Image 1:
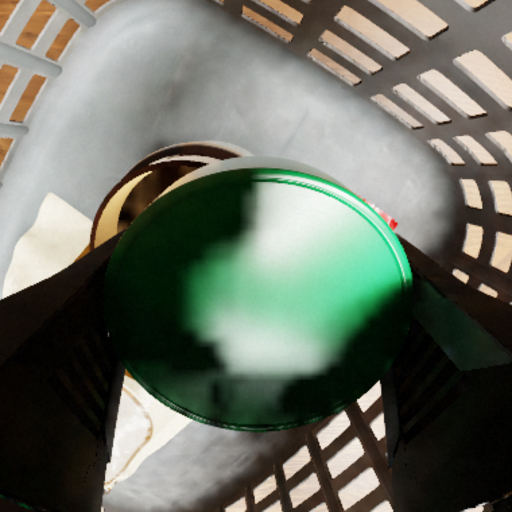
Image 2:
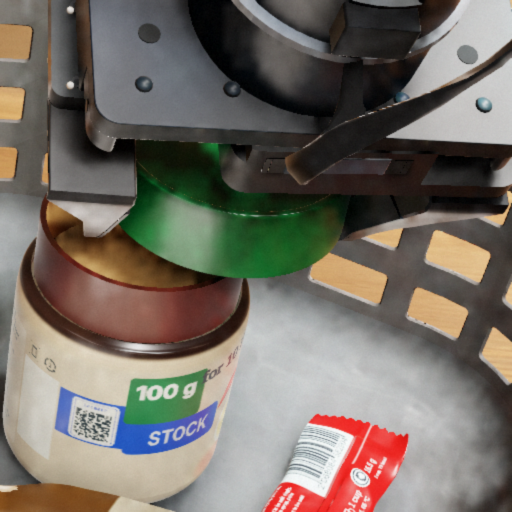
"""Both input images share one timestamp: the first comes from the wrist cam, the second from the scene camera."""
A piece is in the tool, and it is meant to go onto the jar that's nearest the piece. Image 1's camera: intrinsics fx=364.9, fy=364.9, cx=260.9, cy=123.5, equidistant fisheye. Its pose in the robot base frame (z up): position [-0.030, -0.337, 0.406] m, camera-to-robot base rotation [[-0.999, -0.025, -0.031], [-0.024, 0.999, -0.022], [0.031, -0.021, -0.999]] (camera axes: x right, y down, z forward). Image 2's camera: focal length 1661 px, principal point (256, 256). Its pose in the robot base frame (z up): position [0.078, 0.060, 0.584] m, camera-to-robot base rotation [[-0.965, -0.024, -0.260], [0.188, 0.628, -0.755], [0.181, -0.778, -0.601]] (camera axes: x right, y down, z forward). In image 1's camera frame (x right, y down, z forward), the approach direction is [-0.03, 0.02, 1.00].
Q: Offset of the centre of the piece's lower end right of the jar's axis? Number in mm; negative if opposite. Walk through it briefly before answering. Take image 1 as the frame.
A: Leading end at (257, 286), jar at (185, 263)
Gap along the axis ≈ 10.4 mm
Pushed straight on, it lands at (256, 271)
Its miss has a component of 71.7 px right
Scale that way ≈ 3.58 px/mm
Offset = 71.7 / 3.58 = 20.0 mm
Answer: 20.0
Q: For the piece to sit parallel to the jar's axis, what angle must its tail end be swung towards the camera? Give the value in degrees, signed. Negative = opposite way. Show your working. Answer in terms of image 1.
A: If it were straight, the piece would be seen about 24° from end-on
It's seen about 26° from end-on
Its tail end leans 26 - 24 = 2° farther from the camera, so its leading end points closer to the camera
Answer: 2
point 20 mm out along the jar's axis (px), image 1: (171, 293)
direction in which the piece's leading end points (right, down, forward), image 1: [-0.03, 0.00, 1.00]
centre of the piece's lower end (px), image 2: (224, 199)
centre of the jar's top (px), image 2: (146, 223)
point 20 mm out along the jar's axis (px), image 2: (157, 164)
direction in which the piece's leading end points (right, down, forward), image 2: [-0.18, 0.76, 0.62]
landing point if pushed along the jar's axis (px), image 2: (218, 229)
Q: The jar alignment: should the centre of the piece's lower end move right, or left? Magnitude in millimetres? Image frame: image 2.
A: left, 19.8 mm
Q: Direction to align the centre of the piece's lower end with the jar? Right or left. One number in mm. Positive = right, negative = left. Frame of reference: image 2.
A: -19.8
